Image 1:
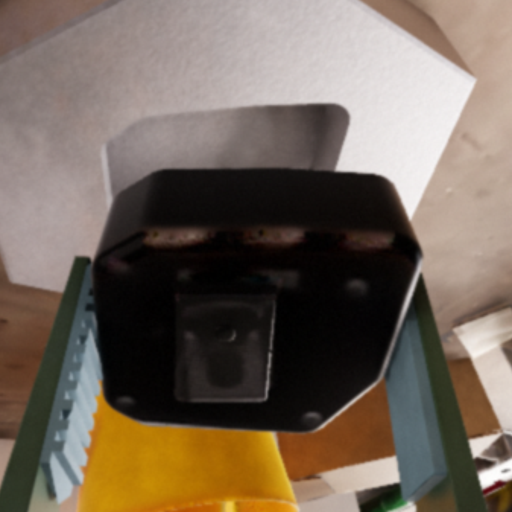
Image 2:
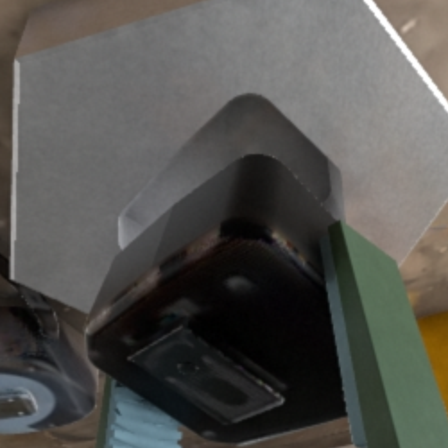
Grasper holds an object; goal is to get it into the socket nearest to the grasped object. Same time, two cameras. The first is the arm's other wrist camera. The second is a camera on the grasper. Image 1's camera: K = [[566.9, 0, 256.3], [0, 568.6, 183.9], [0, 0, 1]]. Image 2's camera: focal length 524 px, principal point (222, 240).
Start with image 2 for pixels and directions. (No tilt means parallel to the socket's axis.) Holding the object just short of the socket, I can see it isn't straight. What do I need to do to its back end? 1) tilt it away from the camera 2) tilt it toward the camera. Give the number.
1
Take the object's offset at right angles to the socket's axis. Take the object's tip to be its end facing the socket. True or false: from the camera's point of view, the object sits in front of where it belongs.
True
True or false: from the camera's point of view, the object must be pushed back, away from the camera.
True
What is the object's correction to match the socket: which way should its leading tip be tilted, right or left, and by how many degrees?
Left, 16 degrees
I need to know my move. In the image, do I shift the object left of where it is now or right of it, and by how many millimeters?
Right of it, 2.0 mm
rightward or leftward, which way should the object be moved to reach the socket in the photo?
rightward
